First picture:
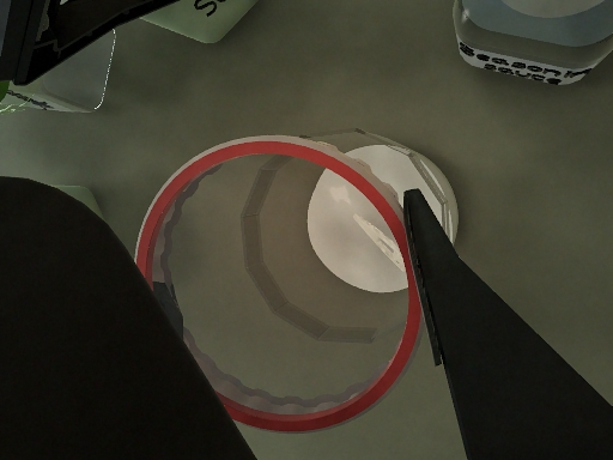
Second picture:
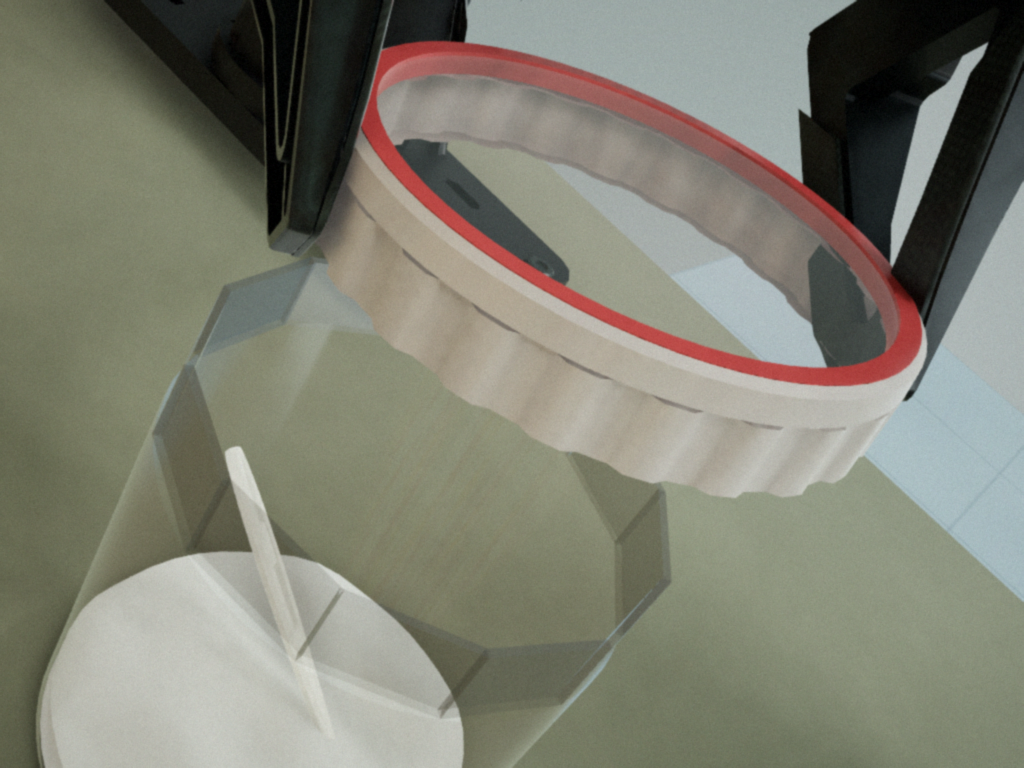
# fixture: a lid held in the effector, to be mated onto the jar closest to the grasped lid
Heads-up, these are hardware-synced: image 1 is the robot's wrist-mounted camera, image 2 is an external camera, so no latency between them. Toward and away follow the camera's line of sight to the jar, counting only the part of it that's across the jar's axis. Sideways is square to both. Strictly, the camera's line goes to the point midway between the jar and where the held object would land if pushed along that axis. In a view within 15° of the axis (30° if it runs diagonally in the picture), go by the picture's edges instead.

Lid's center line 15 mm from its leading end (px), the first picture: (268, 292)
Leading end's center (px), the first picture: (284, 278)
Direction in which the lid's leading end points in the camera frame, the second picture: [-0.38, 0.77, 0.51]
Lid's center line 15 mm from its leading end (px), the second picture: (642, 197)
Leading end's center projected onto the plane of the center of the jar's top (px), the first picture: (315, 261)
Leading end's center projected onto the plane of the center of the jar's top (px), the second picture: (502, 424)
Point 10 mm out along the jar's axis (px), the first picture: (327, 242)
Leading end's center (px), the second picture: (597, 286)
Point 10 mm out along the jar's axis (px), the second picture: (479, 387)
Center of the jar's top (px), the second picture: (448, 434)
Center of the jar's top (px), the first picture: (336, 239)
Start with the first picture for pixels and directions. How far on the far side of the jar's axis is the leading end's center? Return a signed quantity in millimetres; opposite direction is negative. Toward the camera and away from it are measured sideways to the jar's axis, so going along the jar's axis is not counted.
11.1
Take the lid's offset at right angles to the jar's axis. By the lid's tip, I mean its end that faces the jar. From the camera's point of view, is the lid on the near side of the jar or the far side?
The far side.
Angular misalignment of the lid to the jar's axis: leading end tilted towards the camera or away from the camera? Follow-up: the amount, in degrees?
Away, 5 deg
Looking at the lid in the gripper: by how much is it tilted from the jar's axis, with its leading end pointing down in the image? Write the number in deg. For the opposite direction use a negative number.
-5
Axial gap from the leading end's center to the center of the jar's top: 28.8 mm
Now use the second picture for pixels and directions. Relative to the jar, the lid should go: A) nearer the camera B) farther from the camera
A
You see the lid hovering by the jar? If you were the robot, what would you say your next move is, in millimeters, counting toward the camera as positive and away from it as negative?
+10.2 mm
